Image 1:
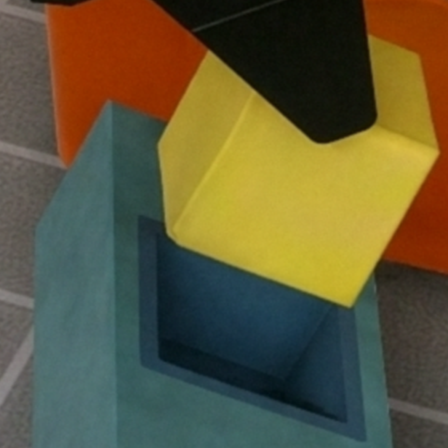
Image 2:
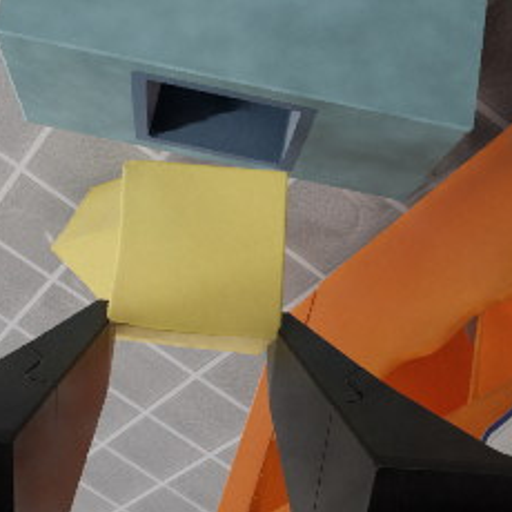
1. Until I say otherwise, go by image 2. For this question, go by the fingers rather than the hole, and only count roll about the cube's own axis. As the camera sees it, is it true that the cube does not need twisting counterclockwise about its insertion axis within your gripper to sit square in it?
No
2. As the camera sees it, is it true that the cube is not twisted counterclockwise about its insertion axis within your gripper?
Yes
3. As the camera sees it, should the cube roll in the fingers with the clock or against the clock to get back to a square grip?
against the clock
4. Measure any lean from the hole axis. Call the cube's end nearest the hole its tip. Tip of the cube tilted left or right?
Left
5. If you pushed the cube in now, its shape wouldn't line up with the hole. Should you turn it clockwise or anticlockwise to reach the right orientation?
Turn it anticlockwise.
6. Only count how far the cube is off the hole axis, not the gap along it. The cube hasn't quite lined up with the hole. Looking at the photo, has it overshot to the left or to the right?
It has overshot to the left.
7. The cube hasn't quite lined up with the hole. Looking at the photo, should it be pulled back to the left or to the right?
It should be pulled back to the right.
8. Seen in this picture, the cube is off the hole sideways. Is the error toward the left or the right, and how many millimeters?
Toward the left, 1 mm
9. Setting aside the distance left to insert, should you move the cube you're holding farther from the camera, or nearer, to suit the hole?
Farther
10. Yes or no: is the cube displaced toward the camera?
Yes
